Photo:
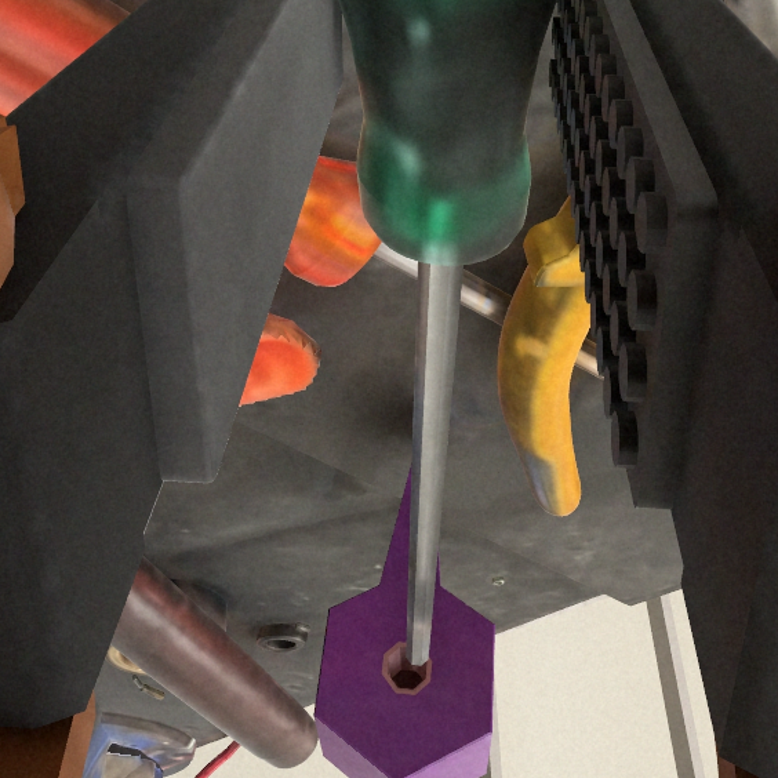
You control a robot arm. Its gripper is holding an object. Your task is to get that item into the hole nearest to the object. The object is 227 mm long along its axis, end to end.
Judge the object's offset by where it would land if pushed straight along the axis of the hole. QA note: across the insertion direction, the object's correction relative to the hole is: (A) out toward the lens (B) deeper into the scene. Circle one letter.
B

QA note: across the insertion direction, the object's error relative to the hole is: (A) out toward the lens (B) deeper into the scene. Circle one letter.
A

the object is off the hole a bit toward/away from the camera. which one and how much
toward, 4.8 mm

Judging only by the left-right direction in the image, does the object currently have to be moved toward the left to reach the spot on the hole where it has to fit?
Yes

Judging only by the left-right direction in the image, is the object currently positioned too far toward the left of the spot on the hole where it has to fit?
No

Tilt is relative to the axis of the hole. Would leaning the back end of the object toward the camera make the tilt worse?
No

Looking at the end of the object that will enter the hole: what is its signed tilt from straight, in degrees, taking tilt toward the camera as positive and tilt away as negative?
3°
